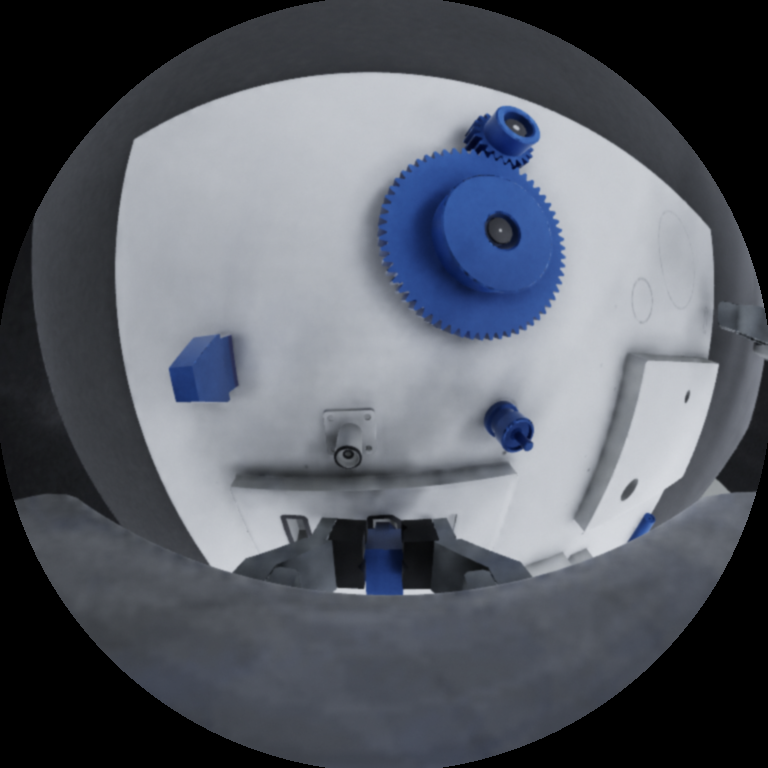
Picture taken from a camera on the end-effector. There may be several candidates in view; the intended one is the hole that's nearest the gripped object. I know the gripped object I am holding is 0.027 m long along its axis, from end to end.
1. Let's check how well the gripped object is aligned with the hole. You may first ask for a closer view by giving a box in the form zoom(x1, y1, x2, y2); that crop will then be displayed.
zoom(310, 470, 450, 610)
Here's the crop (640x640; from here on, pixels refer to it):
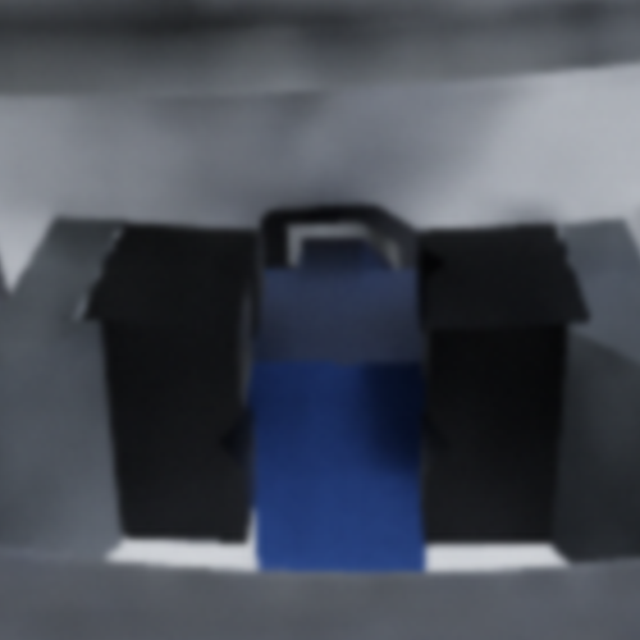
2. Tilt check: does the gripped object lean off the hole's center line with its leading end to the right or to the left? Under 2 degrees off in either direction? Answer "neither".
right
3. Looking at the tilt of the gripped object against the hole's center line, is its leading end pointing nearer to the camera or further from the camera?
further
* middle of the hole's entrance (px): (344, 289)
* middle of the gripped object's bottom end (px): (348, 325)
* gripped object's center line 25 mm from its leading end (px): (342, 473)
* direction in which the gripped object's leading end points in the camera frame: [0.02, 0.12, 0.99]
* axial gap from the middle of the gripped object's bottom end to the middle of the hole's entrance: 4.2 mm
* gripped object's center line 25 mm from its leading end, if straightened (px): (373, 564)
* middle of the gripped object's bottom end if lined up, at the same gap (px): (348, 323)
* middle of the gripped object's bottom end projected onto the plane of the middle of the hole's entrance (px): (345, 291)
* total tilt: 25 degrees
